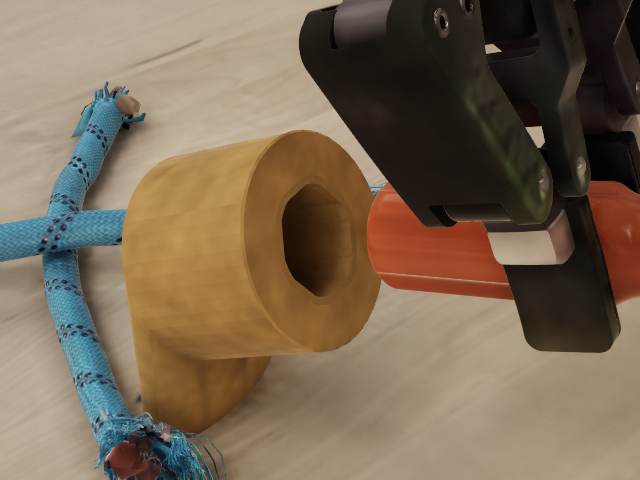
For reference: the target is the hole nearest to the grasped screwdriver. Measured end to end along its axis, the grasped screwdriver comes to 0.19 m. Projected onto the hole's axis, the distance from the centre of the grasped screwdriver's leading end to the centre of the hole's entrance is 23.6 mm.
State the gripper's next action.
Tilt the grasped screwdriver's tail end 10° toward the top of the picture and 6° toward the viewer, pivoting on its leading end. Then slide it straight in.
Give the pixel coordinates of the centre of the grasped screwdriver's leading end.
[388, 230]
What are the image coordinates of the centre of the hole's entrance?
[318, 239]
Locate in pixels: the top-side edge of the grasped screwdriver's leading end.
[389, 179]
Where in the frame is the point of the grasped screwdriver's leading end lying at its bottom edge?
[387, 281]
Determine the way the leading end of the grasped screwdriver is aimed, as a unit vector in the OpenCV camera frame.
[-0.84, -0.06, 0.54]
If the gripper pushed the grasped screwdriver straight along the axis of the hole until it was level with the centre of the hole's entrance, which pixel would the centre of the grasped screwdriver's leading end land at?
[318, 240]
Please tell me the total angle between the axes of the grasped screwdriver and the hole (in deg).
11°
